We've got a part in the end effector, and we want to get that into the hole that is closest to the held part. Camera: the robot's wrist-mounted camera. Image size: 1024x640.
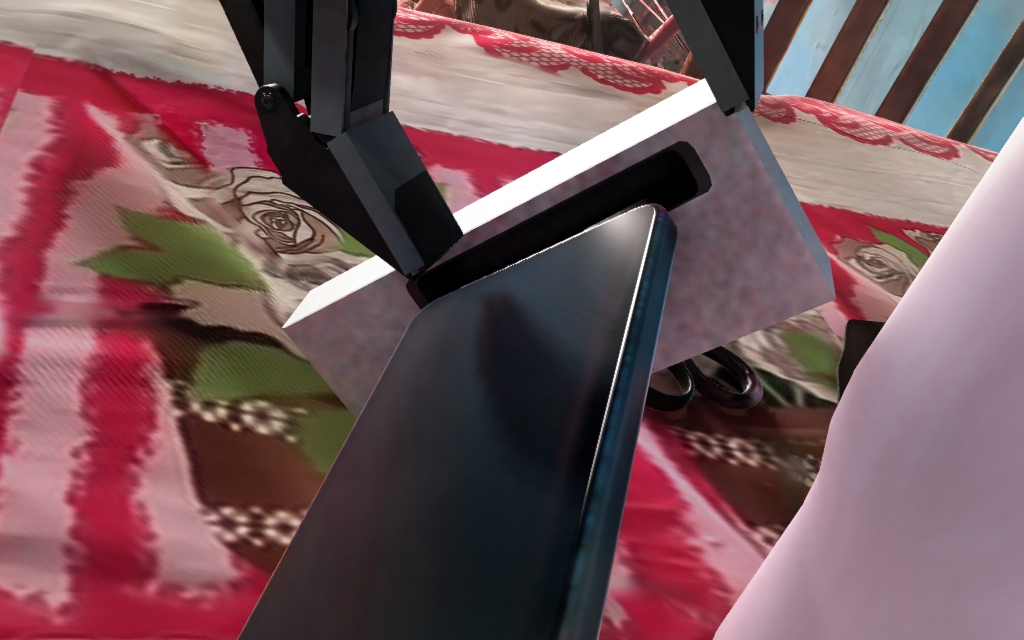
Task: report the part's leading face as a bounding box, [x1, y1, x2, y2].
[429, 198, 667, 322]
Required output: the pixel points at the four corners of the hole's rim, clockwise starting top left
(412, 280), (675, 145), (704, 195), (442, 321)
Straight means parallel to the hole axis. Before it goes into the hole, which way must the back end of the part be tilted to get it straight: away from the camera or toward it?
The back end must be tilted 5° toward the camera.
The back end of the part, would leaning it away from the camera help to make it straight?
No
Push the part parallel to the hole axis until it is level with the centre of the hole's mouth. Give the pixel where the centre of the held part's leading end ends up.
(550, 239)
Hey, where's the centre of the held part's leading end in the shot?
(541, 265)
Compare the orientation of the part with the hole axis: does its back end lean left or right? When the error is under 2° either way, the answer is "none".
none
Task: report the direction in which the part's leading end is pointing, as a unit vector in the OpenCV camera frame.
[0.24, -0.58, 0.78]
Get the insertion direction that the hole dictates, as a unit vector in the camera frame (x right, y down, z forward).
[0.20, -0.51, 0.83]
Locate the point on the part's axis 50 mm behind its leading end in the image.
(490, 390)
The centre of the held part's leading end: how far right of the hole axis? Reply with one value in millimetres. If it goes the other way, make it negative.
0
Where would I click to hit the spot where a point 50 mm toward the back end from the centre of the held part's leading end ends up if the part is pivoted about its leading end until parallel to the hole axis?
(499, 376)
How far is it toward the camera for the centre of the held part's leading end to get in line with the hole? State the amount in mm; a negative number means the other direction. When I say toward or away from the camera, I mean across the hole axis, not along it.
0
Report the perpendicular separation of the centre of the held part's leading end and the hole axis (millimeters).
0 mm
